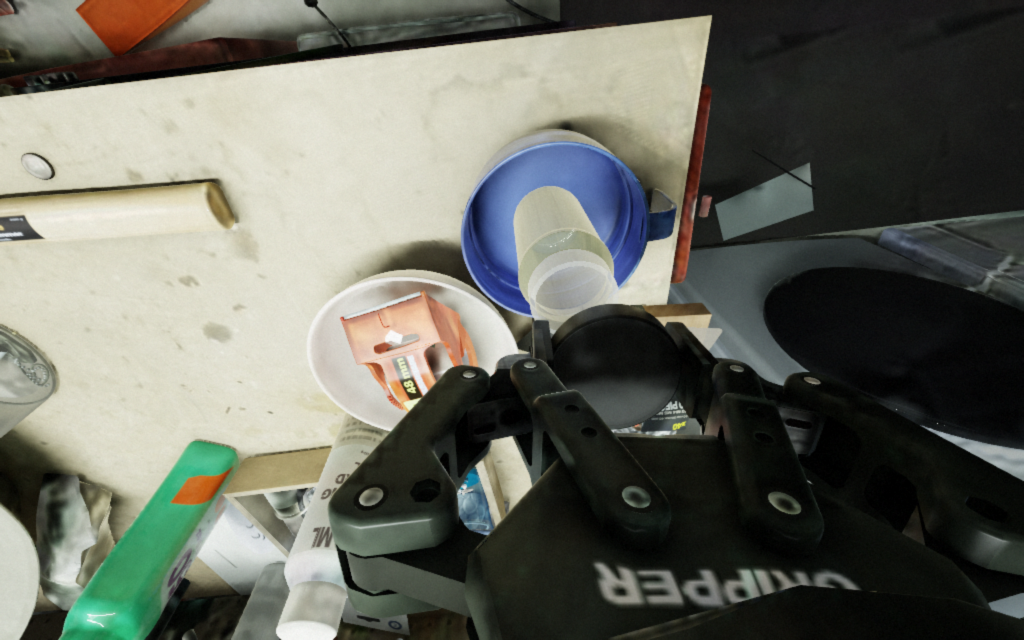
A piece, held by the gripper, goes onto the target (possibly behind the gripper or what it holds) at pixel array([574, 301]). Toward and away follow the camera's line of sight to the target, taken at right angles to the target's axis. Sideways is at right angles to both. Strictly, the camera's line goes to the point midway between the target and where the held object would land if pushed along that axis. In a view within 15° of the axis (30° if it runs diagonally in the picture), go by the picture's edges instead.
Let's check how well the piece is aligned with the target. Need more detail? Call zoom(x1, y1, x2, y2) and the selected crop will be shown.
zoom(490, 250, 730, 490)
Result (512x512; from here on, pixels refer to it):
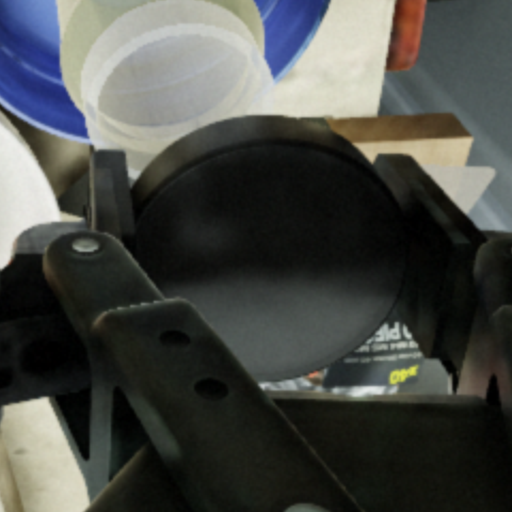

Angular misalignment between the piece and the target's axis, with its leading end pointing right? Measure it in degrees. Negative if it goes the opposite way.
1

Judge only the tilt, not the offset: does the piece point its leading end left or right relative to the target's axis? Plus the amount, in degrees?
1° right

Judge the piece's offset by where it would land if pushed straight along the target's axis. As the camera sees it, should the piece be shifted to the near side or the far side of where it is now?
the near side

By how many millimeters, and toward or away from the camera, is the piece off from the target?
10.2 mm away from the camera.

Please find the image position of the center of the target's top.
[179, 109]

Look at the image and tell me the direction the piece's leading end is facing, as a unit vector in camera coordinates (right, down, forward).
[0.05, -0.41, 0.91]

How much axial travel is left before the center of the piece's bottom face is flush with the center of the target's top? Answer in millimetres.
33.2 mm

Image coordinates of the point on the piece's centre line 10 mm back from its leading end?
[262, 267]

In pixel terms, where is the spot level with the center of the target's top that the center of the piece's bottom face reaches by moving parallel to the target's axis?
[215, 138]

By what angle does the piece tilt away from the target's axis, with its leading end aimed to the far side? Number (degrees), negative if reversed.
11

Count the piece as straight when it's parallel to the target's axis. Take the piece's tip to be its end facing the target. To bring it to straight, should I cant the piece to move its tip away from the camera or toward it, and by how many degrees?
Tip toward the camera, 11°

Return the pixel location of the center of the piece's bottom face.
[252, 238]

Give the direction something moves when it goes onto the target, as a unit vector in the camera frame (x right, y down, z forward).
[-0.04, -0.57, 0.82]
